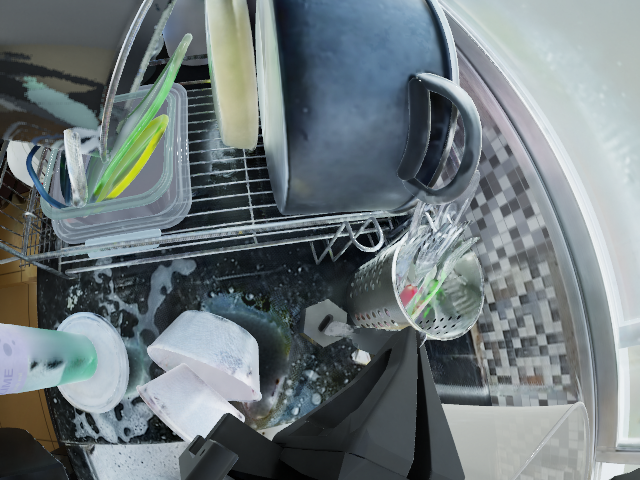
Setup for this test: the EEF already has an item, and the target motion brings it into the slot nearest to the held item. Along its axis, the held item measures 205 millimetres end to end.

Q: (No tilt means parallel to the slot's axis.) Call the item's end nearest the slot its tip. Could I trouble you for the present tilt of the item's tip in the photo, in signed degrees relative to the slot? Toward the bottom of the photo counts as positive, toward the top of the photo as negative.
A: -4°
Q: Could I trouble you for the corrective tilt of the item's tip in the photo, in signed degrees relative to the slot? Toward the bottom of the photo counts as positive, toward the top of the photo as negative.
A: +4°
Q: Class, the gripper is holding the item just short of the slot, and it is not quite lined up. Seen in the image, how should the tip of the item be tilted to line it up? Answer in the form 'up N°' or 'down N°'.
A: down 4°
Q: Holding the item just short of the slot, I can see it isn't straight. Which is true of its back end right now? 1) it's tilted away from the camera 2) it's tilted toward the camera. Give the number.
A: 2
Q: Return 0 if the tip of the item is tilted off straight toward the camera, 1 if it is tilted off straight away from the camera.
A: 1
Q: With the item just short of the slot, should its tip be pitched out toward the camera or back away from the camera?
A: Out toward the camera
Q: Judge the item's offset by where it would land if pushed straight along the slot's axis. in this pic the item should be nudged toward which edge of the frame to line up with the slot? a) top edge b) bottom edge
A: a
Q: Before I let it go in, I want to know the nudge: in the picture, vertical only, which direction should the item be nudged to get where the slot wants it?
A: Up
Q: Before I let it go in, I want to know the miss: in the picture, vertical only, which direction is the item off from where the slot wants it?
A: Down
